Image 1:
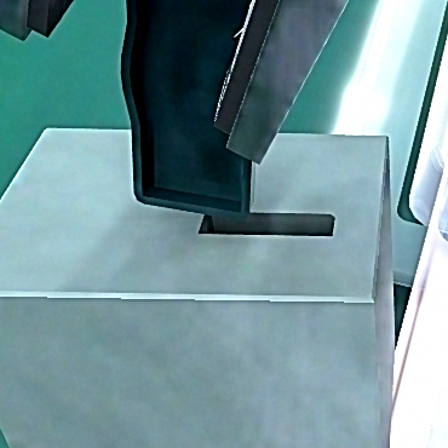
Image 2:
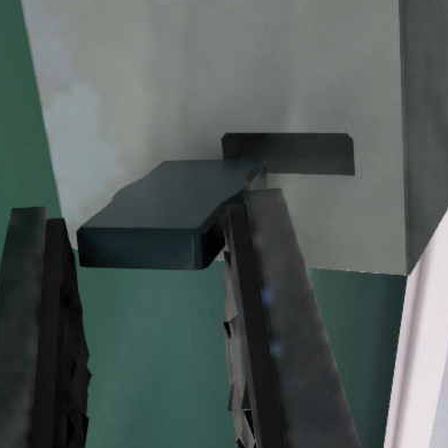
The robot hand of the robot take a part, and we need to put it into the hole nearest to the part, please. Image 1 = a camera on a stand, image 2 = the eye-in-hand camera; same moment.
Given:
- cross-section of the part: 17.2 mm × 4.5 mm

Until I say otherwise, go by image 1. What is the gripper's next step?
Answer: Tilt the part's rear end 11° left and 4° to the near side, pivoting on its leading end. Move the part 9.3 mm right. Then guide it straight in.
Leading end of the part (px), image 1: (195, 205)
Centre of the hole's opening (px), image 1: (268, 223)
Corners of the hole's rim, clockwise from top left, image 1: (205, 211), (335, 214), (332, 236), (197, 233)
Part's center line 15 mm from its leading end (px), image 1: (196, 92)
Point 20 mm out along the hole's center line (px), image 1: (248, 81)
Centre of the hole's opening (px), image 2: (285, 153)
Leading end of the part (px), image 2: (214, 174)
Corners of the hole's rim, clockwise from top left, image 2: (220, 132), (352, 132), (355, 175), (224, 172)
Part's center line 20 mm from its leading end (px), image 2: (171, 215)
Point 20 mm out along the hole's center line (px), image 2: (228, 210)
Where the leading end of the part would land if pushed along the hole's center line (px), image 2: (225, 164)
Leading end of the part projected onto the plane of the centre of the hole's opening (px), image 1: (200, 229)
